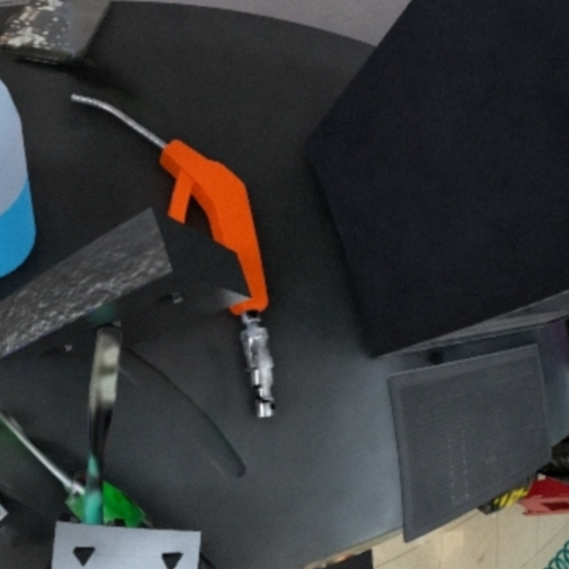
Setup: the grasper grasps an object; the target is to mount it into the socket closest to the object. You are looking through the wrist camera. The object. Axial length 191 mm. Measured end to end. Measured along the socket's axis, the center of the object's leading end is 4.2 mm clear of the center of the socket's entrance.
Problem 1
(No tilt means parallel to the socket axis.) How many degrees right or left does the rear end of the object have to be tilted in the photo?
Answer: 21° right.
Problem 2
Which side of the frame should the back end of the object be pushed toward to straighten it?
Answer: Right
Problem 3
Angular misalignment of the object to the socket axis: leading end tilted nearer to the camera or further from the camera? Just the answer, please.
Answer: Further
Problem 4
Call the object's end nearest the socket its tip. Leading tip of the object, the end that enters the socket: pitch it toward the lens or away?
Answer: Toward the lens
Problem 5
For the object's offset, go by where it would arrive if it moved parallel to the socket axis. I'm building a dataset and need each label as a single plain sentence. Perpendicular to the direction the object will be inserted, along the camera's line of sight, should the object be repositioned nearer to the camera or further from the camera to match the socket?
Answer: It should be repositioned further from the camera.
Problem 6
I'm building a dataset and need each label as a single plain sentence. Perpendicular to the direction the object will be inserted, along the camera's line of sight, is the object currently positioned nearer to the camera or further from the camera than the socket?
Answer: It is positioned nearer to the camera.
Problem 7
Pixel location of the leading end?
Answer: (110, 330)
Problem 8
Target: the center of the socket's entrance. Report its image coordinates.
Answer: (107, 327)
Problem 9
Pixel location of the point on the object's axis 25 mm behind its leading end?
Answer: (102, 384)
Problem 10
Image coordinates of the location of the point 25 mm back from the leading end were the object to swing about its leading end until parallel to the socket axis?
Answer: (124, 383)
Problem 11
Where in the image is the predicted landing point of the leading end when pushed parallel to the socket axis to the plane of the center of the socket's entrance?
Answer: (108, 321)
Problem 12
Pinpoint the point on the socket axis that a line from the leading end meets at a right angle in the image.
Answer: (110, 335)
